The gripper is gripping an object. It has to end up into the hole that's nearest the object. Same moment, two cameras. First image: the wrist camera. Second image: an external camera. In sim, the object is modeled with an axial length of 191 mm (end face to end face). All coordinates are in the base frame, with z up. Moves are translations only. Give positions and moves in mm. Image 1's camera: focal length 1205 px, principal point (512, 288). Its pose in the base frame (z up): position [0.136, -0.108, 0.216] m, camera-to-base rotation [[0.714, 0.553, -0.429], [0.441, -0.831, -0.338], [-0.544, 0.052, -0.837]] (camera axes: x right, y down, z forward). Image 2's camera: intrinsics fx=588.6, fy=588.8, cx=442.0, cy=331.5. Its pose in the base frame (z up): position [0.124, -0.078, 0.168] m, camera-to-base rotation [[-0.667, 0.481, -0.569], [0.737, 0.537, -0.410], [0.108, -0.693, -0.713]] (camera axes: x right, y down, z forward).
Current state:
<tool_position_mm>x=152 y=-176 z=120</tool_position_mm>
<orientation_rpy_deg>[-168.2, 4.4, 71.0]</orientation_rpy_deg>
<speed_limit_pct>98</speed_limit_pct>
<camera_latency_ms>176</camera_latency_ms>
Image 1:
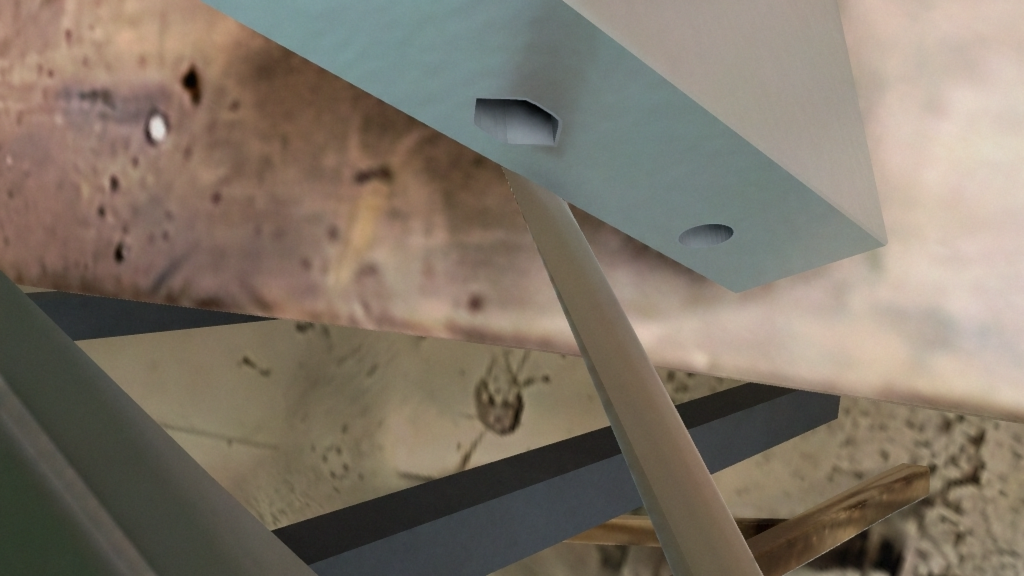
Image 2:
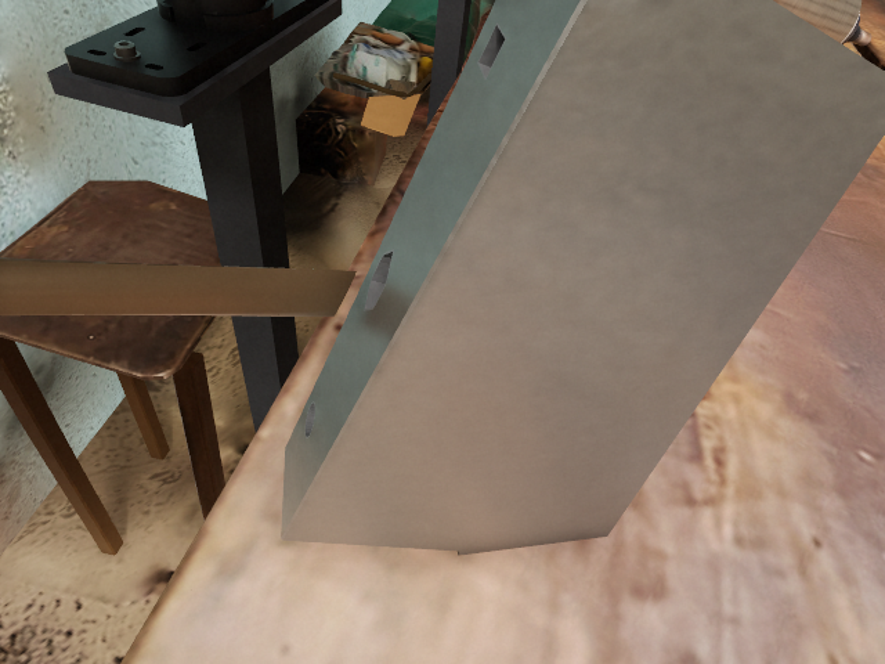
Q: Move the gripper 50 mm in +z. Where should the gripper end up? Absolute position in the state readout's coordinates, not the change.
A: x=152 y=-176 z=170
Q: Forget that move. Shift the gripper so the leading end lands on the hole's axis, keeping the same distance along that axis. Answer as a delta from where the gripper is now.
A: x=0 y=5 z=9
